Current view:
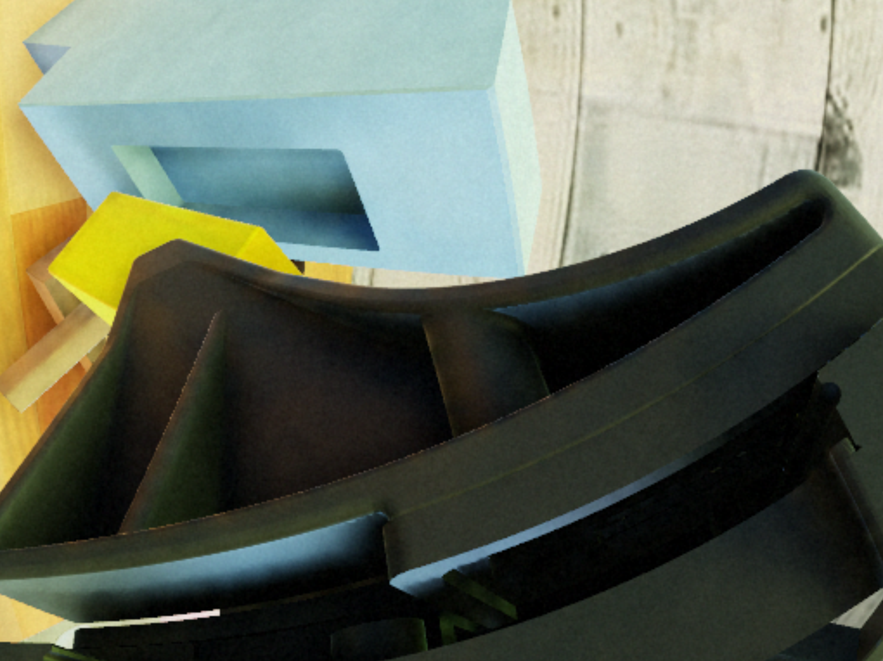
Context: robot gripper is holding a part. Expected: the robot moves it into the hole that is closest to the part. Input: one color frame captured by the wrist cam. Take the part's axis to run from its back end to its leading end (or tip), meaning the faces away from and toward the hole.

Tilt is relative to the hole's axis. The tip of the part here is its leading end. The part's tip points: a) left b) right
b

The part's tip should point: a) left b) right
a

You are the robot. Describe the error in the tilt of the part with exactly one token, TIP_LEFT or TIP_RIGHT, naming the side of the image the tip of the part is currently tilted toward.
TIP_RIGHT

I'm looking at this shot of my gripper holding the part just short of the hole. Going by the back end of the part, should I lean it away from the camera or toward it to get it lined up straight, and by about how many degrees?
Toward the camera, 13°

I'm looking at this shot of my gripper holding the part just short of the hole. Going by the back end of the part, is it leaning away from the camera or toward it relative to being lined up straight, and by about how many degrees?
Away from the camera, 13°

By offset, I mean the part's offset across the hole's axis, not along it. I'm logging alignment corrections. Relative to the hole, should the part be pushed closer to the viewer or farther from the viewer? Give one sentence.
It should be pushed closer to the viewer.

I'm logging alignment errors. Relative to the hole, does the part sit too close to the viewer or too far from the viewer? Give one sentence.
It sits too far from the viewer.

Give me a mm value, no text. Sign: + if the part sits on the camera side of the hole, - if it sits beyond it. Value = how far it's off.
-12.0
